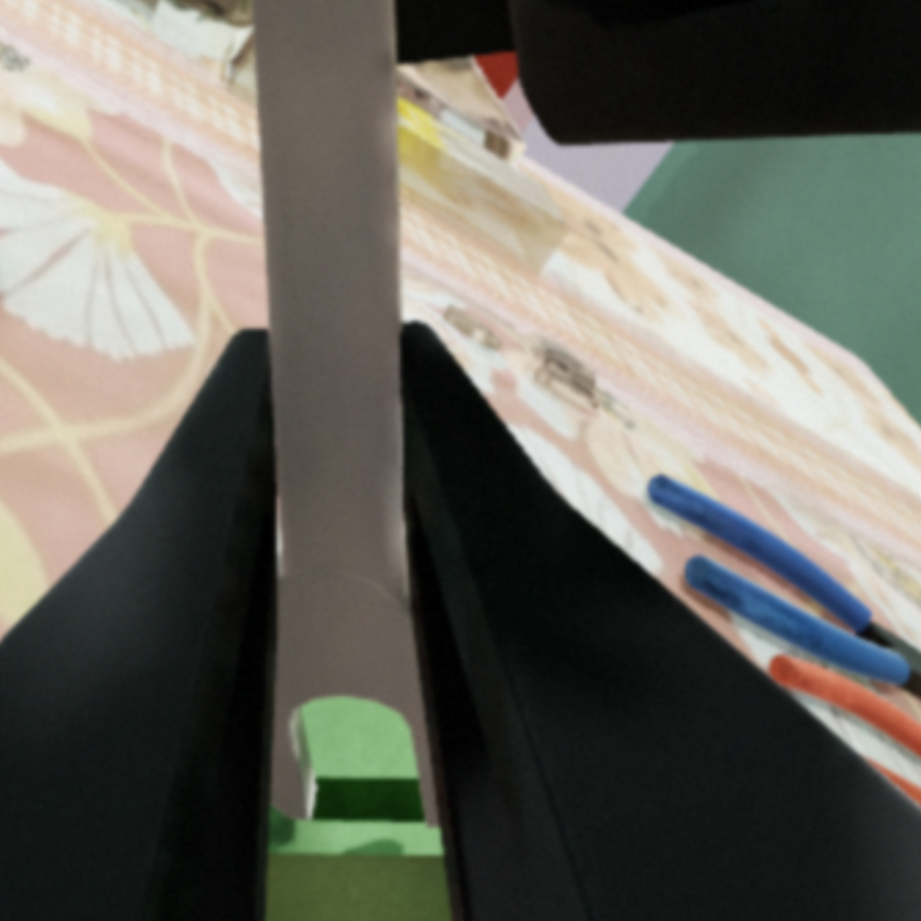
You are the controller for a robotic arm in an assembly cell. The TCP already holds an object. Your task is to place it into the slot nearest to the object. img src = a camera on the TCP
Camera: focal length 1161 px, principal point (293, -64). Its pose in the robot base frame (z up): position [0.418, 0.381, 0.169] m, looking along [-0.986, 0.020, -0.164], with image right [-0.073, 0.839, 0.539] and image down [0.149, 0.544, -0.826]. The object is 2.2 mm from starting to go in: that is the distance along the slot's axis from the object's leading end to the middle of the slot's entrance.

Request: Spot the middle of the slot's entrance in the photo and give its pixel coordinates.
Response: (442, 800)
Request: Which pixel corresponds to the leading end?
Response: (354, 809)
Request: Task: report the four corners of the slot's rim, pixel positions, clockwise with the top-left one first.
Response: (303, 776), (575, 780), (586, 824), (303, 820)
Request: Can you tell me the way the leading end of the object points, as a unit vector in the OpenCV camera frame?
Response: [0.05, 0.97, 0.24]
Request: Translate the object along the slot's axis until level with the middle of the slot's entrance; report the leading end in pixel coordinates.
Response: (354, 827)
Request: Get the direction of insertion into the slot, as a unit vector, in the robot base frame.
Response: [0.00, 0.54, -0.84]
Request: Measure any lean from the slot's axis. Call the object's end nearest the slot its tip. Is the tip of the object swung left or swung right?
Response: It's swung right.
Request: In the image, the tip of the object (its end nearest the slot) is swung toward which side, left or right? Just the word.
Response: right
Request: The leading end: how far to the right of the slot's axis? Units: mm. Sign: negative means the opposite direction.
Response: -9.2
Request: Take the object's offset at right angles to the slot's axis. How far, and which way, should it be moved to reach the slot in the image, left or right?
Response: 9.2 mm right
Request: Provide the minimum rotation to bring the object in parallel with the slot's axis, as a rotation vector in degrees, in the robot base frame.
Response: [-3, -5, -3]
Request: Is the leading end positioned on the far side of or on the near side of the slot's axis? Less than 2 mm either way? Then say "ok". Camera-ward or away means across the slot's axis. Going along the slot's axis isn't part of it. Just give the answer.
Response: Near side
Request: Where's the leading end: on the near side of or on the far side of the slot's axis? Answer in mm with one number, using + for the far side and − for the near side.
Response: -4.3
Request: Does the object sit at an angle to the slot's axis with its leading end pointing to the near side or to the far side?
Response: Far side
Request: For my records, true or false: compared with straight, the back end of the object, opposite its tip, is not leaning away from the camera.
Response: True
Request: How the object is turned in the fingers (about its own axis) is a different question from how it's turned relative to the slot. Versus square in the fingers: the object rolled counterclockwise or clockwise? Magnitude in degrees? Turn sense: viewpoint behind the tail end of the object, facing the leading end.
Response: Clockwise, 11°
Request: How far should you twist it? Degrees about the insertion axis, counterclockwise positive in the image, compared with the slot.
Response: +10
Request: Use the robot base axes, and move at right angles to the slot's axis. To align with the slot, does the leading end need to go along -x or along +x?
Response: -x
